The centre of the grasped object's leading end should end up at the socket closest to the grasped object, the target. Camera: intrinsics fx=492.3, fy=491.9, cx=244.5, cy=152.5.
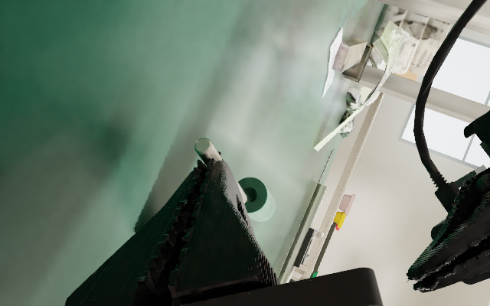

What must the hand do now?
Tilt the grasped object's back end 4° right and 11° down in the image, pivoting on its leading end. Move the grasped object 2.8 mm right and 2.9 mm up in the image. Then push it straight in.
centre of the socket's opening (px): [249, 194]
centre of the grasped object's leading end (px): [240, 199]
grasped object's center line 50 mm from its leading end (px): [206, 151]
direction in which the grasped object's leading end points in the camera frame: [0.22, 0.41, 0.88]
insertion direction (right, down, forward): [0.16, 0.24, 0.96]
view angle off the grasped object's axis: 24°
